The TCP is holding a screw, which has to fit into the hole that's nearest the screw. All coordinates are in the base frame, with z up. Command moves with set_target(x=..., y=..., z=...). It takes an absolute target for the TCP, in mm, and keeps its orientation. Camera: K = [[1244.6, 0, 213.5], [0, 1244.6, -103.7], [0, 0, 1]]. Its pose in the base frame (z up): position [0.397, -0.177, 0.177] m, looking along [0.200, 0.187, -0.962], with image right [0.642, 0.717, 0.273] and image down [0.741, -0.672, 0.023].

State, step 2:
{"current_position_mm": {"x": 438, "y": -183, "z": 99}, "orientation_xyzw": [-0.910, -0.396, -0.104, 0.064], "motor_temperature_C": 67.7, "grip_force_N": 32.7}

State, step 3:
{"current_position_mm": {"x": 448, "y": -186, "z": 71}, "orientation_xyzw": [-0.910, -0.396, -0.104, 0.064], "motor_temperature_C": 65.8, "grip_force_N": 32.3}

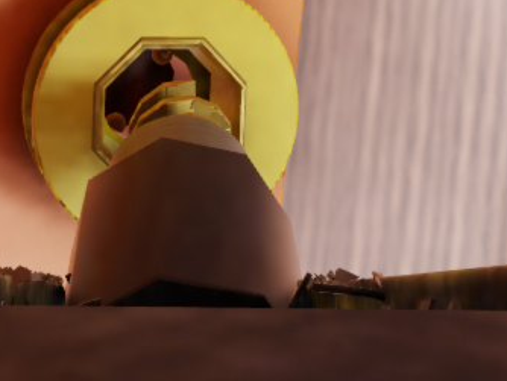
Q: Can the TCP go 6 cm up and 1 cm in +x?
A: set_target(x=458, y=-186, z=131)

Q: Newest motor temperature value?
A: 65.8 C
